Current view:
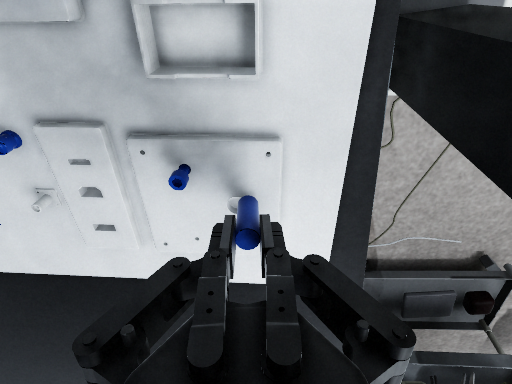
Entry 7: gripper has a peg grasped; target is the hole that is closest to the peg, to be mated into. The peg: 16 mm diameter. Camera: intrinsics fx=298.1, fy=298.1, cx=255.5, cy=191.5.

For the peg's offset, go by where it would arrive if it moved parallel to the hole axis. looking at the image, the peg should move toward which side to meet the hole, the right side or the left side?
the left side
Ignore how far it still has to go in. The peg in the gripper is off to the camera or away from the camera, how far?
To the camera, 5.4 mm.
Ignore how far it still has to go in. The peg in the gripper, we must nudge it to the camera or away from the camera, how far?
Away from the camera, 5.4 mm.
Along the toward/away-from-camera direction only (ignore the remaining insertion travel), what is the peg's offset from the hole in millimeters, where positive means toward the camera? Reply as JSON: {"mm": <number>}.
{"mm": 5.4}
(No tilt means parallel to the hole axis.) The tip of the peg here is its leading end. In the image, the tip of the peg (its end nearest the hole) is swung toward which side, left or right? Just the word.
left
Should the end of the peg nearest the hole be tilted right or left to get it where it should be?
right
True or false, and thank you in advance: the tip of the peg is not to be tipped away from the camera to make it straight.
True
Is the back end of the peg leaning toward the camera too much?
Yes
